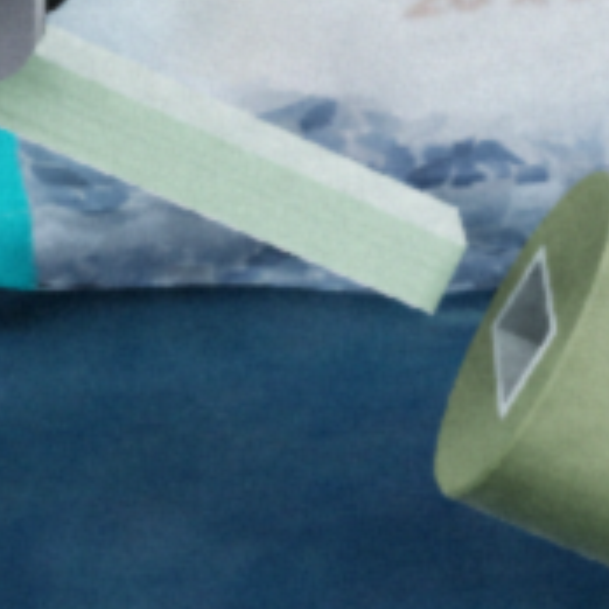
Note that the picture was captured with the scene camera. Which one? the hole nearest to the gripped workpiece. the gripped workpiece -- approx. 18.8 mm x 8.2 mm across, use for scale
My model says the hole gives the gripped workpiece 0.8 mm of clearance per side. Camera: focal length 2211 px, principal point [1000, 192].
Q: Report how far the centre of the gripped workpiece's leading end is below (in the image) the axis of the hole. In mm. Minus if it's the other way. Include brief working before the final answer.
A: Leading end at [445, 259], hole at [522, 328]
Gap along the axis ≈ 10.3 mm
Pushed straight in, it lands at [528, 299]
Its miss has a component of 28.7 px toward the top of the picture
Scale that way ≈ 9.15 px/mm
Offset = 28.7 / 9.15 = 3.1 mm
=> -3.1

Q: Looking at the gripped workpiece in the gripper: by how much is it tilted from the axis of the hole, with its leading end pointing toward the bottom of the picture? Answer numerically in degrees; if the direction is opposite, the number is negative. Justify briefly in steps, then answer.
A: Leading end at [445, 259]
30 mm back along its center line: [179, 141]
If it were straight, that would be at [184, 133]
The difference has a component of 9.5 px toward the bottom of the picture
At about 9.68 px/mm, that's 9.5 / 9.68 = 1.0 mm
Its tail end leans asin(1.0 / 30) = 2° that way, so its leading end points toward the top of the picture
=> -2

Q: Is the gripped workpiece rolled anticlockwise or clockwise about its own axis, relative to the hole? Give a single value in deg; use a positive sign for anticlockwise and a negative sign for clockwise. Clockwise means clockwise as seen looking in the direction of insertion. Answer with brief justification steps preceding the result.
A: Across its leading end, its midline runs from [428, 292] to [461, 226]
Matched to the hole, that would run from [428, 290] to [462, 227]
So it's rolled about 9° anticlockwise
=> +9

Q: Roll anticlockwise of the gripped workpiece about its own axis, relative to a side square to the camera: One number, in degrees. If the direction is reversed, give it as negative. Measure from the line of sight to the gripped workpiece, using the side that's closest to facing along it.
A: -11

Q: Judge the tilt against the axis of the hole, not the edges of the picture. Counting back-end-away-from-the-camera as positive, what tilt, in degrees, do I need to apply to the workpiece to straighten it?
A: -3 degrees

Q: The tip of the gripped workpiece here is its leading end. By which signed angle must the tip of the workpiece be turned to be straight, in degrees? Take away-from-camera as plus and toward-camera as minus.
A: +3°
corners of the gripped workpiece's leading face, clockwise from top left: [456, 208], [467, 245], [432, 314], [424, 272]
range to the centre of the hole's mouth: 24.8 cm
